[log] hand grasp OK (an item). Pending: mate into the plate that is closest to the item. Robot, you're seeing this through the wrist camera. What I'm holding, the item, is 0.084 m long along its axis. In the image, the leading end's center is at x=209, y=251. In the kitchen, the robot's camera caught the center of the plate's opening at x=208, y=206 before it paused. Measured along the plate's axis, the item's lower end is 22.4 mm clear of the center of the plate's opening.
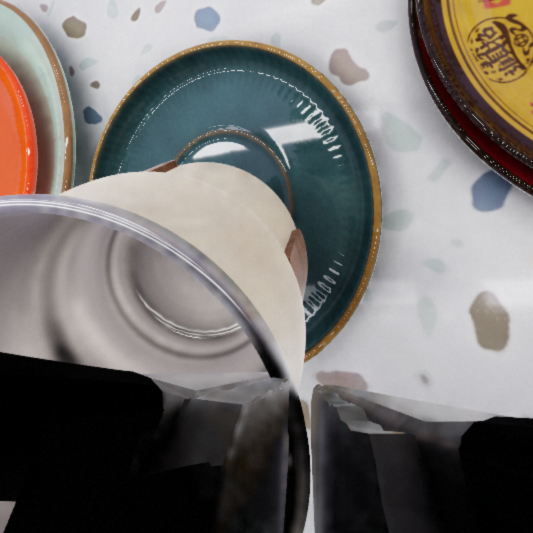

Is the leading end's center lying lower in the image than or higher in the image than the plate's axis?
lower
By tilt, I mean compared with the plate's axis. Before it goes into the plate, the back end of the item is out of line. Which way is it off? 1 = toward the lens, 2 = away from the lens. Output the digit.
1
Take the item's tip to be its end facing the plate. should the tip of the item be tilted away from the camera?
no
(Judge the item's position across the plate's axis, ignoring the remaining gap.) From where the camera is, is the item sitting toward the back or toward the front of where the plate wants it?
front
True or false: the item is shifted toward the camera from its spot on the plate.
True
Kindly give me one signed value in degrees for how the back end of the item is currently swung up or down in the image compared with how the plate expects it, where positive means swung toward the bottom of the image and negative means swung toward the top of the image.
+14°
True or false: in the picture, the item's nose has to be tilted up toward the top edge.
False
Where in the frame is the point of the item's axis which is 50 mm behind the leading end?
x=147, y=328
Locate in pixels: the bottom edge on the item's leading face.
x=228, y=336
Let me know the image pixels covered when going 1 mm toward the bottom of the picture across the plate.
2.4
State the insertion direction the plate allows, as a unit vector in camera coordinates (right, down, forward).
[0.41, 0.06, 0.91]
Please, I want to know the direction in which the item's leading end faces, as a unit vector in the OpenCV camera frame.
[0.14, -0.14, 0.98]
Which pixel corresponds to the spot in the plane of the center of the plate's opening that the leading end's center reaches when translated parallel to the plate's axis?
x=240, y=243
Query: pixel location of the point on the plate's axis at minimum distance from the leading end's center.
x=175, y=208
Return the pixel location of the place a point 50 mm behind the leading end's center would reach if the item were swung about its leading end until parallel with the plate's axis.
x=95, y=281
